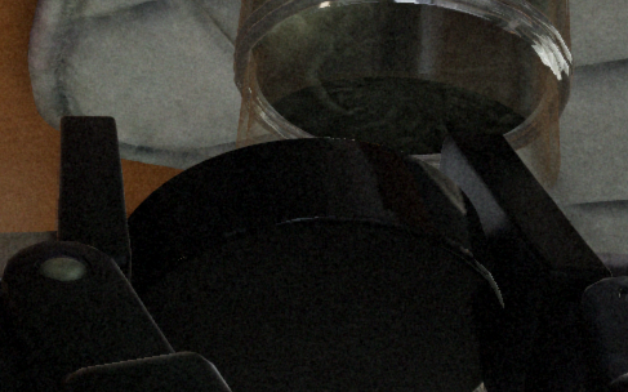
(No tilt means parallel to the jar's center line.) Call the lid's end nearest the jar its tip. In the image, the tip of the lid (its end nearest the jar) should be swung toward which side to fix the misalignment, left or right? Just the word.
right
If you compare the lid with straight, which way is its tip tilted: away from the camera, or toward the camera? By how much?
Away from the camera, 13 degrees
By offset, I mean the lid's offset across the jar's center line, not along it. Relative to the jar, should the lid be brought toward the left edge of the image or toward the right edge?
It should be brought toward the right edge.
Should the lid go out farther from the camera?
Yes
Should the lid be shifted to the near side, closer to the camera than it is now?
No
